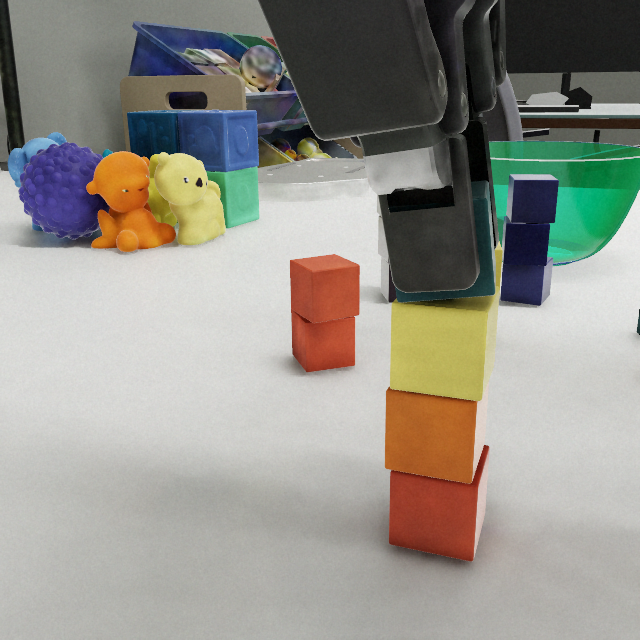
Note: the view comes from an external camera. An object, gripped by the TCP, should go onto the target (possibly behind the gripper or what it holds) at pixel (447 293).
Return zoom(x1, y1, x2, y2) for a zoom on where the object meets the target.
zoom(330, 180, 550, 400)
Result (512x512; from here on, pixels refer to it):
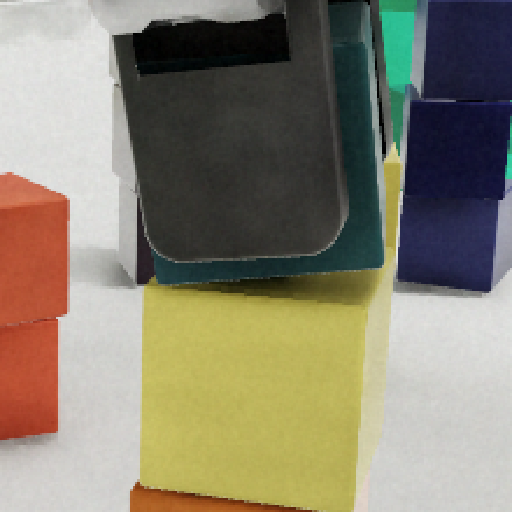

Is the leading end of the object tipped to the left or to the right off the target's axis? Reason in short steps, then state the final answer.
Leading end at (275, 242)
20 mm back along its center line: (258, 78)
If it were straight, that would be at (283, 75)
The difference has a component of 25.2 px to the left
At about 8.84 px/mm, that's 25.2 / 8.84 = 2.9 mm
Its tail end leans asin(2.9 / 20) = 8° that way, so its leading end points to the right
Answer: Right

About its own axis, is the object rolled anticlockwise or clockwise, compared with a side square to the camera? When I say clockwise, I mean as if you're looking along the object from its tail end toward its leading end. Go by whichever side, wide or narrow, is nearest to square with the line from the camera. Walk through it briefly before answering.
Across its leading end, its midline runs from (169, 251) to (386, 233)
Square to the camera, that would run from (168, 255) to (385, 230)
So it's rolled about 6° clockwise
Answer: Clockwise

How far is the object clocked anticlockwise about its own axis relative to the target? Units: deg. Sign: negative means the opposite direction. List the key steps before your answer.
Across its leading end, its midline runs from (169, 251) to (386, 233)
Matched to the target, that would run from (171, 247) to (385, 238)
So it's rolled about 7° anticlockwise
Answer: +7

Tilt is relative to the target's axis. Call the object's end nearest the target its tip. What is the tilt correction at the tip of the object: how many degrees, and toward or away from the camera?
3° toward the camera

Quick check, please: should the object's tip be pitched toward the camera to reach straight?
Yes

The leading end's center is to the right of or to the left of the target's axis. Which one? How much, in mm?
Right, 0.2 mm

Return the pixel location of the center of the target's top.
(273, 265)

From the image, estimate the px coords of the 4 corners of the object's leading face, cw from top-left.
(181, 219), (386, 201), (385, 270), (155, 288)

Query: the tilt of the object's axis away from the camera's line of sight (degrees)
72 degrees

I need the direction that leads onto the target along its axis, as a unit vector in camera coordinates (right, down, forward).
[0.01, 0.95, 0.32]

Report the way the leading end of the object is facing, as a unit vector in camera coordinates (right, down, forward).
[0.16, 0.93, 0.34]

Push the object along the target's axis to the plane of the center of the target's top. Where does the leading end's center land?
(274, 265)

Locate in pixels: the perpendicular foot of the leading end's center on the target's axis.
(274, 242)
